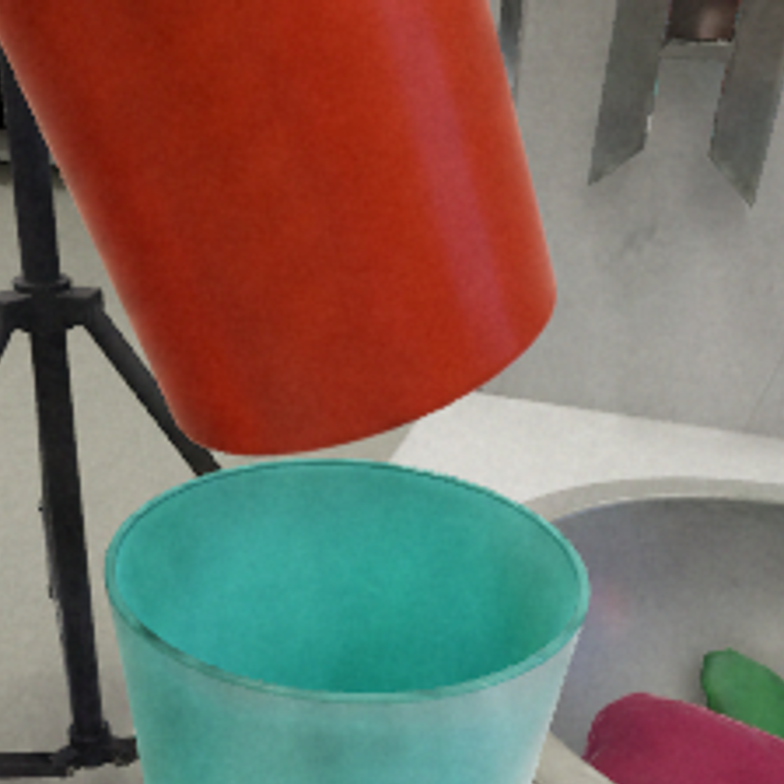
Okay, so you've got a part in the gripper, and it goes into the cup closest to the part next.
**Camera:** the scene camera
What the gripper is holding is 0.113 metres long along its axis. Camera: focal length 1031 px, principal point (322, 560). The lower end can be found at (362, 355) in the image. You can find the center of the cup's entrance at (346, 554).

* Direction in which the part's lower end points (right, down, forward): [0.33, 0.79, 0.52]
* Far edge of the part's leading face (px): (360, 287)
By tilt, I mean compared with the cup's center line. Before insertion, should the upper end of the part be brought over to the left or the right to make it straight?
right
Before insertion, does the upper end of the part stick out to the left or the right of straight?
left
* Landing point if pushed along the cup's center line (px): (350, 558)
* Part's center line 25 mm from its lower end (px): (263, 69)
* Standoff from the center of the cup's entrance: 21.1 mm
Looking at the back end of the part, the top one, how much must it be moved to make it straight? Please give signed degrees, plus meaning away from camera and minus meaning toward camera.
+5°
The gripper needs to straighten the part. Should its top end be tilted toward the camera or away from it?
away
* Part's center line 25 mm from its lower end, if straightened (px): (380, 47)
